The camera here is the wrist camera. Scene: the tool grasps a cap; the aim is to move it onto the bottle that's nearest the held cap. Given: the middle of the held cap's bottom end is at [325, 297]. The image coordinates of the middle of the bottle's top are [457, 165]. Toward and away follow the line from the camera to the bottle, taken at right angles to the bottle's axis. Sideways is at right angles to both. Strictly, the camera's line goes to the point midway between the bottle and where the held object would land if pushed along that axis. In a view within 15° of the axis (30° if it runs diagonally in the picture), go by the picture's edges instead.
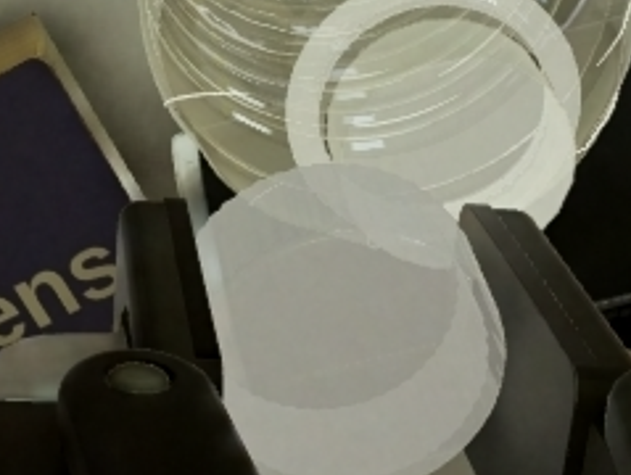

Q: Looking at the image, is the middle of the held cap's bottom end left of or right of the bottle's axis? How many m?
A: left, 0.0163 m

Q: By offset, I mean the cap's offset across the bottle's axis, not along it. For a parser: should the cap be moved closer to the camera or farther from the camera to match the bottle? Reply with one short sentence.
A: It should be moved closer to the camera.
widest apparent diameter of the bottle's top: 241 px
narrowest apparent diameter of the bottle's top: 209 px
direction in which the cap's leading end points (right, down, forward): [0.00, -0.40, 0.92]
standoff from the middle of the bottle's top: 0.0136 m
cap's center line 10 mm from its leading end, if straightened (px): [338, 351]
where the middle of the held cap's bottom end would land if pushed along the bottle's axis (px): [310, 233]
